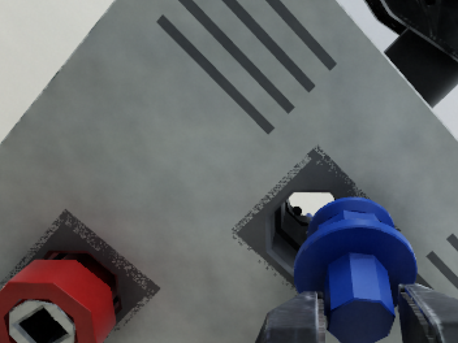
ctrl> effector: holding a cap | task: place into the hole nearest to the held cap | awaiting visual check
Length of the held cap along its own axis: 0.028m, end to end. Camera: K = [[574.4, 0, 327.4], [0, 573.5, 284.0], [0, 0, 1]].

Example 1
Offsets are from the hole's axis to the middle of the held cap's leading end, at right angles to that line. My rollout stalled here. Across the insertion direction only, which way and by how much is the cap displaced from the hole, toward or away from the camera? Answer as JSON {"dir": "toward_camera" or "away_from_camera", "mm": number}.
{"dir": "toward_camera", "mm": 4.0}
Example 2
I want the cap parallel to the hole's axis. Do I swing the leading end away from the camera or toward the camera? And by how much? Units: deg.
away, 17°
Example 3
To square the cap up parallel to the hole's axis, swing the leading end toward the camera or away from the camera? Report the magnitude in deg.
away, 17°
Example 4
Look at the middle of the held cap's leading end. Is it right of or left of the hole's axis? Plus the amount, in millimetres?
right, 8.4 mm
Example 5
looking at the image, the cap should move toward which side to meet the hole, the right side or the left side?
the left side
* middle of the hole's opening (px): (311, 233)
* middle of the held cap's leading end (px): (350, 229)
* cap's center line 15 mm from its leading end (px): (355, 275)
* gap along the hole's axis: 10.4 mm
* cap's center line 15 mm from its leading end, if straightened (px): (353, 254)
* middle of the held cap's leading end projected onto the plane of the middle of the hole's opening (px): (348, 214)
